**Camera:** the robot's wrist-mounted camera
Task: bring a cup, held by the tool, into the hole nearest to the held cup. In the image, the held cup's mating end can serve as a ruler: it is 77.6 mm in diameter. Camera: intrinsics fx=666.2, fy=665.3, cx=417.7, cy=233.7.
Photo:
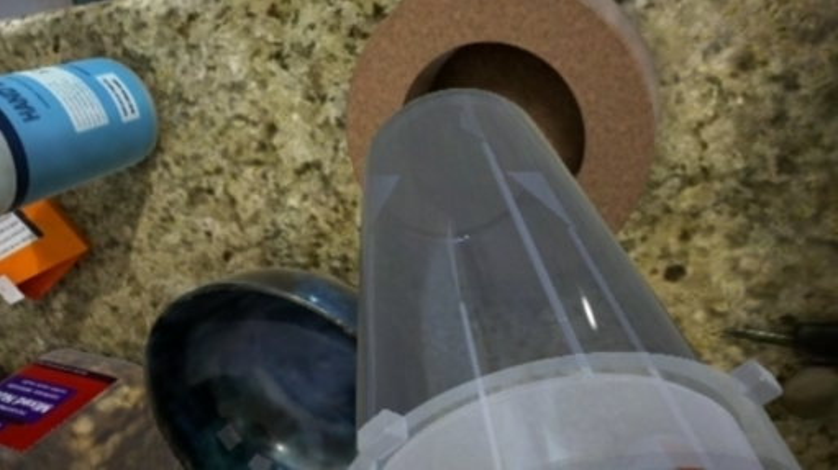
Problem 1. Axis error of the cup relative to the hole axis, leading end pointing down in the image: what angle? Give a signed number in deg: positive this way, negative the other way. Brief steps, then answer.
Leading end at [453, 168]
50 mm back along its center line: [477, 250]
If it were straight, that would be at [407, 211]
The difference has a component of 38.1 px down in the image
At about 2.74 px/mm, that's 38.1 / 2.74 = 13.9 mm
Its back end leans asin(13.9 / 50) = 16° that way, so its leading end points up in the image
Answer: -16
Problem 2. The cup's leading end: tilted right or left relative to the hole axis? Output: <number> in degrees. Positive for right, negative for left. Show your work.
Leading end at [453, 168]
50 mm back along its center line: [477, 250]
If it were straight, that would be at [407, 211]
The difference has a component of 64.0 px right
At about 2.86 px/mm, that's 64.0 / 2.86 = 22.4 mm
Its back end leans asin(22.4 / 50) = 27° that way, so its leading end points left
Answer: -27
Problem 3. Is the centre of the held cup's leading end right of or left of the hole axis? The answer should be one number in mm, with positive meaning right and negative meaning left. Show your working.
Leading end at [453, 168], hole at [487, 140]
Gap along the axis ≈ 25.1 mm
Pushed straight in, it lands at [470, 152]
Its miss has a component of 16.4 px left
Scale that way ≈ 2.28 px/mm
Offset = 16.4 / 2.28 = 7.2 mm
Answer: -7.2
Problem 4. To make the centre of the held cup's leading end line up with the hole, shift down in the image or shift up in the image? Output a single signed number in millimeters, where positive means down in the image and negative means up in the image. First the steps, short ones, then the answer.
Leading end at [453, 168], hole at [487, 140]
Gap along the axis ≈ 25.1 mm
Pushed straight in, it lands at [470, 152]
Its miss has a component of 13.5 px down in the image
Scale that way ≈ 2.28 px/mm
Offset = 13.5 / 2.28 = 5.9 mm
Answer: -5.9
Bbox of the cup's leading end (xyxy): [363, 87, 541, 237]
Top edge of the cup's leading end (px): [459, 86]
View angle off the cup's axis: 35°
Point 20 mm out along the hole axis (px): [474, 152]
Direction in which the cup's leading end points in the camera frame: [-0.13, -0.63, 0.77]
